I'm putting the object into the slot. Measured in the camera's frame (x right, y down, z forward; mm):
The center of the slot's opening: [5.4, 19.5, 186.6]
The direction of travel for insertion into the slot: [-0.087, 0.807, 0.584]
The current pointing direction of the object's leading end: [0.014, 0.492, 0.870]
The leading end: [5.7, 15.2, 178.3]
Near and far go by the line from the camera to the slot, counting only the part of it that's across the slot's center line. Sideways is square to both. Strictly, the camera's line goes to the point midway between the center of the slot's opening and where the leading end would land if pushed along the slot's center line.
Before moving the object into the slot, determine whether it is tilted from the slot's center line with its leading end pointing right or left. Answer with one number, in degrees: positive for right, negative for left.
+3

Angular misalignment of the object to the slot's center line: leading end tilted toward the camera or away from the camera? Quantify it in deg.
25° away

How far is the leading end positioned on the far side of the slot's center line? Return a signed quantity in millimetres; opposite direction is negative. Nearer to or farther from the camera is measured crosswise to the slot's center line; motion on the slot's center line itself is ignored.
-4.2
